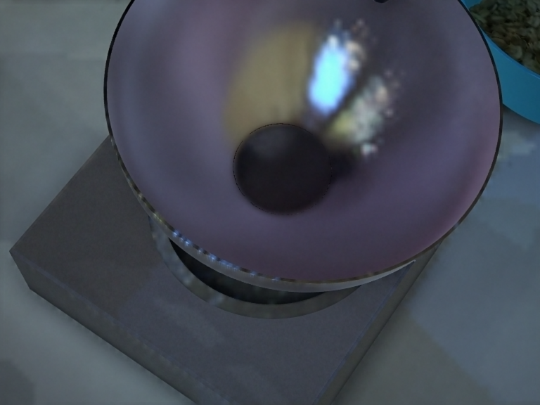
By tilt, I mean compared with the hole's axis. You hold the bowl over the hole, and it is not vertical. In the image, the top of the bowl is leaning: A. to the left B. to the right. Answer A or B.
B
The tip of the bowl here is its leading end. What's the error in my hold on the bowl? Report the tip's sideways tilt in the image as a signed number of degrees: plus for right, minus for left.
-6.3°
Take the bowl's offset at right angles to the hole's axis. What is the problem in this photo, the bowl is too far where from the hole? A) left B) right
B
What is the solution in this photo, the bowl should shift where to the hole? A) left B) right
A
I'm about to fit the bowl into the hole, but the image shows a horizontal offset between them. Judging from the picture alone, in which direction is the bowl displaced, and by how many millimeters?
Right, 3.8 mm.
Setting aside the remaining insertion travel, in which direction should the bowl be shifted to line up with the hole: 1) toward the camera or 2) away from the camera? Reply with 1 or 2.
1
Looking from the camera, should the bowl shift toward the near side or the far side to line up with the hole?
Near side
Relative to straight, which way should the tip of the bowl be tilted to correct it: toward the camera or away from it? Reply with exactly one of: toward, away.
toward
